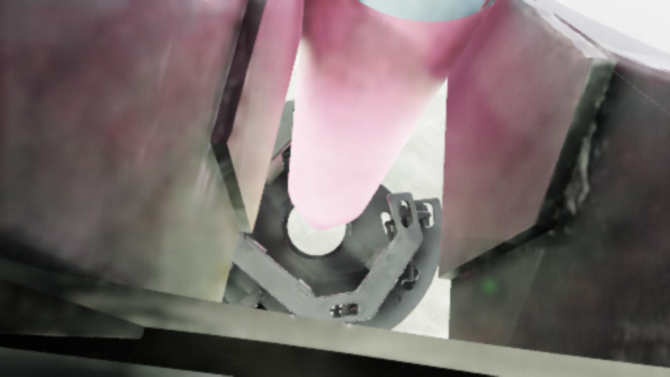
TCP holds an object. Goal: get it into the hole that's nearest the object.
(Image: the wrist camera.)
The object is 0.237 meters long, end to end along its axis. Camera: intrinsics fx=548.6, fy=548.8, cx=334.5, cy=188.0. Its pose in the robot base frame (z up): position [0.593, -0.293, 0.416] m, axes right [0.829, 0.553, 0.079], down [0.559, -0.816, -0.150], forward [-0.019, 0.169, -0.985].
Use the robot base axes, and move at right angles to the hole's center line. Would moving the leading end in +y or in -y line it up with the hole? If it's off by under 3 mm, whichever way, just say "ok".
-y
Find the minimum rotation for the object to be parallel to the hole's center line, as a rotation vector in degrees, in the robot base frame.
[10, 4, 0]
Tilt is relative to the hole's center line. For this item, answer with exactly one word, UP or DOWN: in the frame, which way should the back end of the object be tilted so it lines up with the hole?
DOWN
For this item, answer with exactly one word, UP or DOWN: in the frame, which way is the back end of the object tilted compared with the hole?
UP
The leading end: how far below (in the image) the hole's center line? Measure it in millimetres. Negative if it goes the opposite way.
-4.9
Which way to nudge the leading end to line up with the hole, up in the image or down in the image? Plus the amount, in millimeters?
4.9 mm down
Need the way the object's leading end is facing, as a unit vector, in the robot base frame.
[0.06, -0.17, -0.98]
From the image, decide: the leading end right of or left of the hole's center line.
Right
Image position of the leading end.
(320, 212)
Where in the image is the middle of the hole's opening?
(316, 225)
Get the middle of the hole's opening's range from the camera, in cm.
25.6 cm
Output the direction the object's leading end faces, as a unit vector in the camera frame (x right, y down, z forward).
[-0.12, 0.32, 0.94]
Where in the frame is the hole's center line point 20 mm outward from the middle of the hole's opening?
(318, 221)
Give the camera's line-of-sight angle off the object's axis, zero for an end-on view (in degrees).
17
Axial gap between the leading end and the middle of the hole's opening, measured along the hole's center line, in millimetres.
Hard to tell when looking along the axis: roughly 4 to 30 mm. A look from the side would help.
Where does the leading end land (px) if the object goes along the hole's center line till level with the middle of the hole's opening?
(319, 215)
